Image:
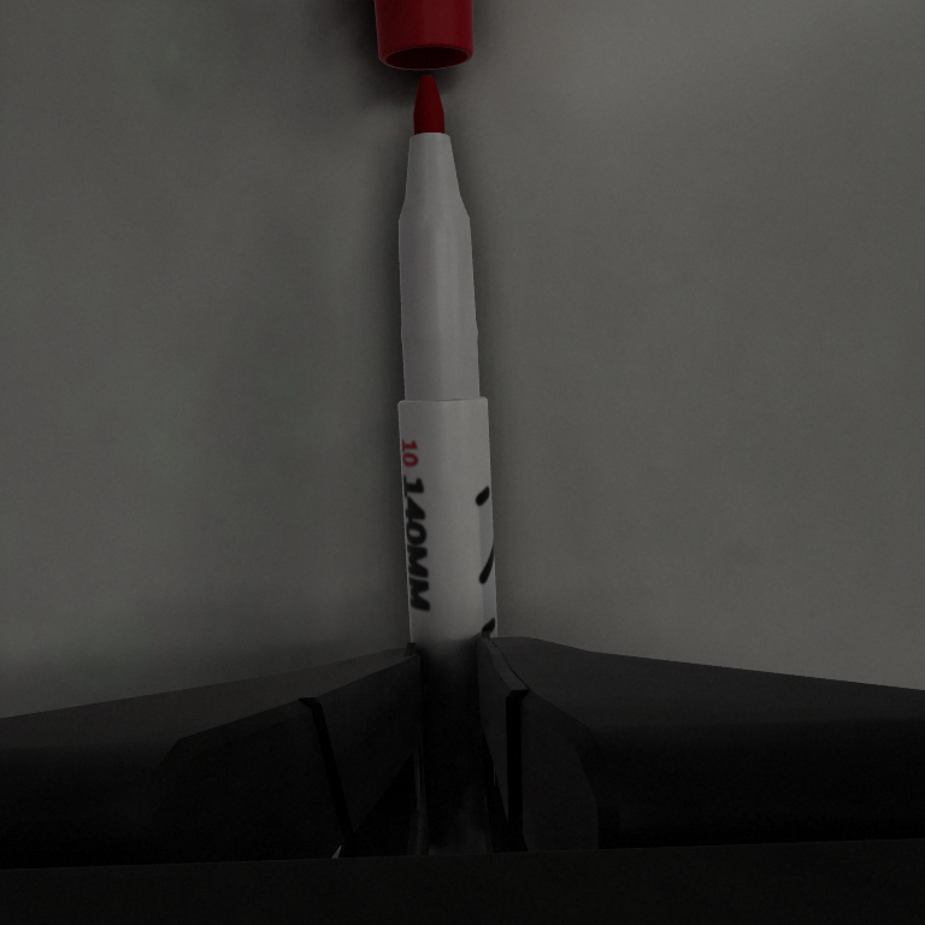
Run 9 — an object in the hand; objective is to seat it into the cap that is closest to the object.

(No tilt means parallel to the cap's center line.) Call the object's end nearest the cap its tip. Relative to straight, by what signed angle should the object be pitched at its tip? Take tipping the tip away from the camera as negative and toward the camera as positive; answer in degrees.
+7°
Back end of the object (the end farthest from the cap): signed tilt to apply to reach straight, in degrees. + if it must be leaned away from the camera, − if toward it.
7°
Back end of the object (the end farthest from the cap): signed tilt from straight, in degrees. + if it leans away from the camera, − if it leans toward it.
-7°
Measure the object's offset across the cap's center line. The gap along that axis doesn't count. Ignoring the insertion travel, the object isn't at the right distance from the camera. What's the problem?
It's too close to the camera.
